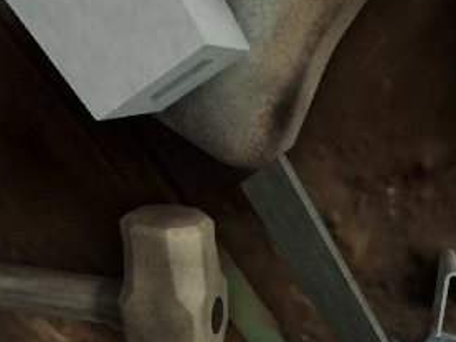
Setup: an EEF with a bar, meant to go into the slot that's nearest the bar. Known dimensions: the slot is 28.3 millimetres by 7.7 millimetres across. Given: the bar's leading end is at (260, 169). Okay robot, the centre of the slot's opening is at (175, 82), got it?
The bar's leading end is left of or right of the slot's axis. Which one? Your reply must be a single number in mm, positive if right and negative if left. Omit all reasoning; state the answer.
9.5
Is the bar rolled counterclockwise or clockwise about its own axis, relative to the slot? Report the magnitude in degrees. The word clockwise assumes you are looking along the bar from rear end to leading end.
counterclockwise, 20°
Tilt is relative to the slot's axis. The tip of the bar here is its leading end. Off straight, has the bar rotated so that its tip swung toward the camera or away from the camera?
Away from the camera
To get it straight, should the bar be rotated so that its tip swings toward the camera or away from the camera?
Toward the camera
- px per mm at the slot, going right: 3.1
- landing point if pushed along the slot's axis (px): (201, 67)
